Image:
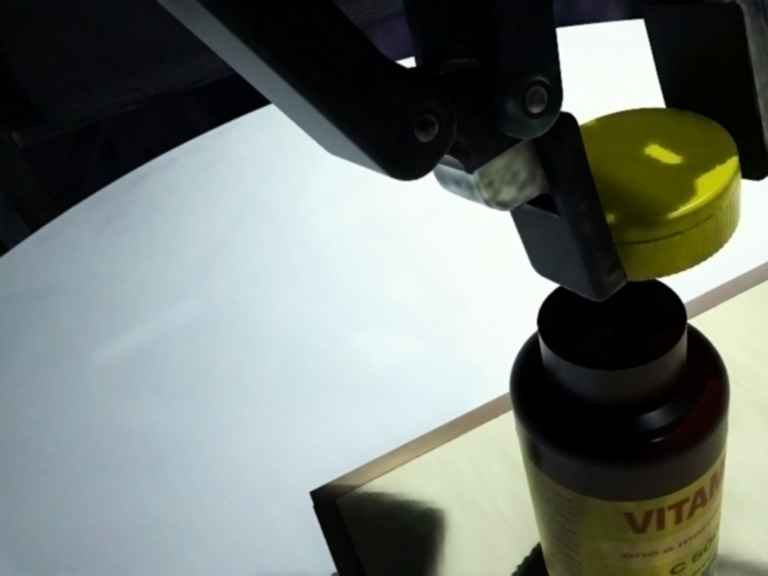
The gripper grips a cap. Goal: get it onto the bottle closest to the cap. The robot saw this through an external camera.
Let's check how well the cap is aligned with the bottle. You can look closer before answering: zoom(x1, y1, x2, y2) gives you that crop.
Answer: zoom(368, 50, 768, 450)
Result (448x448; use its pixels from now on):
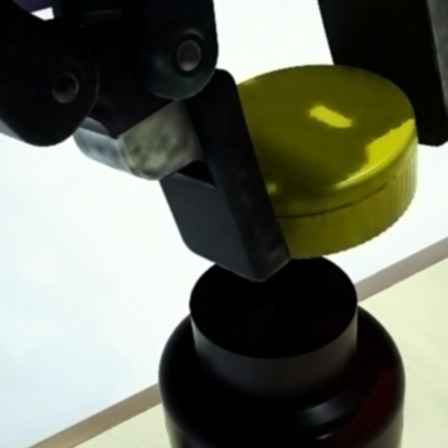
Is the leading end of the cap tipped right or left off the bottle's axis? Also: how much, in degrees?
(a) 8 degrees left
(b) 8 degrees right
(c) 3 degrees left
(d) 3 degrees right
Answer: d
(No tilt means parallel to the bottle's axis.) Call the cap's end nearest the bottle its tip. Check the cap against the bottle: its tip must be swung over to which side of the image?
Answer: Left
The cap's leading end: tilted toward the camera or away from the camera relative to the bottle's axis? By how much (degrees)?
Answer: Away, 4 degrees
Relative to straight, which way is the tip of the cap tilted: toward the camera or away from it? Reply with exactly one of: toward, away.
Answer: away
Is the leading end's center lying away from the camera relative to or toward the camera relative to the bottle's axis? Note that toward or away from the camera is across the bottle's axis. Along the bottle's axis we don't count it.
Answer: Away
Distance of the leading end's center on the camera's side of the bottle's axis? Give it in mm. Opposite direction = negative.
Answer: -10.9
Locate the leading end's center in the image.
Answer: (301, 185)
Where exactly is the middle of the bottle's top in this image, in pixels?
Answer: (270, 298)
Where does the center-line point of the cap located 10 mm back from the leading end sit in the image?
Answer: (296, 144)
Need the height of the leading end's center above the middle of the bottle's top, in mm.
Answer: 19.5 mm
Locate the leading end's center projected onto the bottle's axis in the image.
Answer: (264, 222)
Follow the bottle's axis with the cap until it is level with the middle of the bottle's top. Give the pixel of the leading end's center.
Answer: (303, 261)
